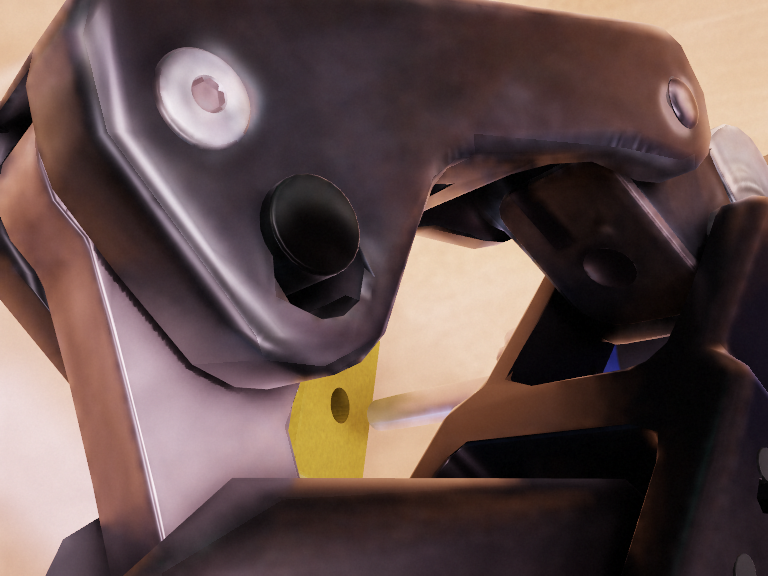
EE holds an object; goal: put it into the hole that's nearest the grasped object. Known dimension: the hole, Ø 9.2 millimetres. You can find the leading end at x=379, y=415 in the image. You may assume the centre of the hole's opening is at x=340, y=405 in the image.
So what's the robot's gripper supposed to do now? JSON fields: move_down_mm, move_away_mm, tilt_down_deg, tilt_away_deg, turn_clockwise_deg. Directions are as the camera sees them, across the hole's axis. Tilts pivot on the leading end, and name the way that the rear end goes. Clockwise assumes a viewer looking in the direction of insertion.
{"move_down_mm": -3.0, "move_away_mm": 0.2, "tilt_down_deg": 4, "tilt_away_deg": 24, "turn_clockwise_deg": 0}
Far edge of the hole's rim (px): x=349, y=404
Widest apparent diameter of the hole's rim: 36 px
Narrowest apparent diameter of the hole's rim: 19 px
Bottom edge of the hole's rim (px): x=341, y=424
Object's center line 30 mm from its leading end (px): x=464, y=399
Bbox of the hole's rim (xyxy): [330, 387, 349, 423]
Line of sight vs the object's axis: 38.2 degrees
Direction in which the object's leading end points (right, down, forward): [-0.61, 0.23, 0.76]
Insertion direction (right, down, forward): [-0.88, 0.13, 0.45]
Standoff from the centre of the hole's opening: 11.1 mm
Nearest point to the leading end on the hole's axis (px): x=379, y=402
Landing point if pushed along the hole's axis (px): x=340, y=417
